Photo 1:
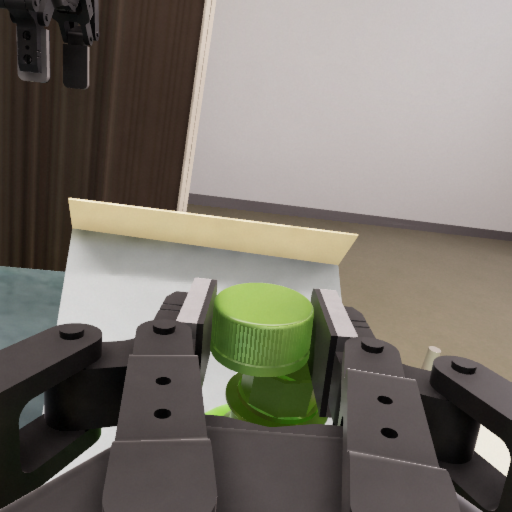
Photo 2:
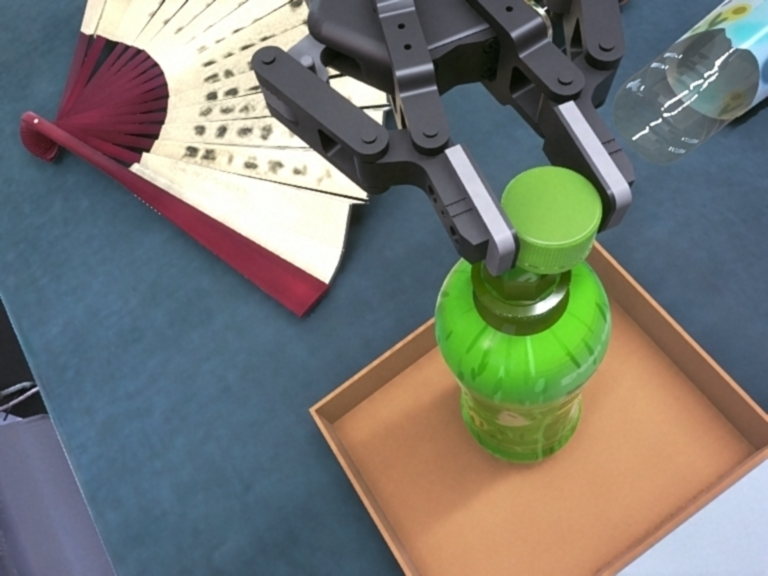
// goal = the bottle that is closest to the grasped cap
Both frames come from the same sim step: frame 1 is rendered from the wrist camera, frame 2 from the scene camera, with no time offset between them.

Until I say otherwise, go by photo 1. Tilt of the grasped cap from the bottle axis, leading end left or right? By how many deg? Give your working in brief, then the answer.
Leading end at [259, 348]
10 mm back along its center line: [262, 319]
If it were straight, that would be at [265, 319]
The difference has a component of 3.4 px left
At about 3.37 px/mm, that's 3.4 / 3.37 = 1.0 mm
Its back end leans asin(1.0 / 10) = 6° that way, so its leading end points right
So: 6 deg right

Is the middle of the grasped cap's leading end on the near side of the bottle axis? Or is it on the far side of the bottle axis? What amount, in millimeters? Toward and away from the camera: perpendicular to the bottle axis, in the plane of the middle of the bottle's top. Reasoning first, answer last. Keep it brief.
Photo 1: leading end at [259, 348], bottle at [286, 360]
Photo 2: leading end at [544, 232], bottle at [520, 252]
Let g be the gap along the axis, d the offset away from photo 1's camera, and s the offset to the right in photo 1
s ≈ -8.9 mm
In photo 1 it looks 1.4 mm out along the axis: 0.86 g + 0.52 d + 0.02 s = 1.4
In photo 2 it looks 6.3 mm out along the axis: 0.47 g - 0.83 d - 0.3 s = 6.3
Solving: g = 3.3 mm, d = -2.5 mm
So: 2.5 mm to the near side

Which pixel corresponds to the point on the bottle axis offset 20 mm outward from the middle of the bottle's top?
[300, 303]

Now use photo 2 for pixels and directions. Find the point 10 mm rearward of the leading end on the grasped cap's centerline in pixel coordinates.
[548, 215]

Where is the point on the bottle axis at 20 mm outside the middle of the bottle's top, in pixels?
[520, 220]

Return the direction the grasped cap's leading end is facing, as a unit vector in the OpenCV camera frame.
[0.10, 0.46, 0.88]

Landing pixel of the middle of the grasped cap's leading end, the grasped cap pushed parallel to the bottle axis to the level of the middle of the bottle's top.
[544, 237]

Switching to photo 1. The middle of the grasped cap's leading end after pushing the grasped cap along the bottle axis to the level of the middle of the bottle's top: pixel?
[257, 357]
